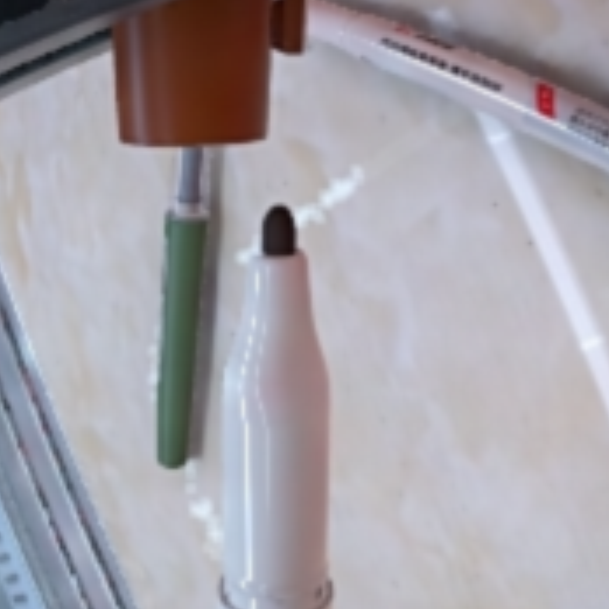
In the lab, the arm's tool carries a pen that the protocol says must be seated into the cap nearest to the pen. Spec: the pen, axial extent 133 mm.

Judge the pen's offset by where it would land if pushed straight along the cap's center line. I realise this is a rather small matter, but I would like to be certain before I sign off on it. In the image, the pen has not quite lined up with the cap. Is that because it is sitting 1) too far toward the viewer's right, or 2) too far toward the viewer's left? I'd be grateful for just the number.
1

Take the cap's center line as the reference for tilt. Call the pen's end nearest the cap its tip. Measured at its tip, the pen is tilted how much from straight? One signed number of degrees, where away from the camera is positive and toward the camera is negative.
-4.5°
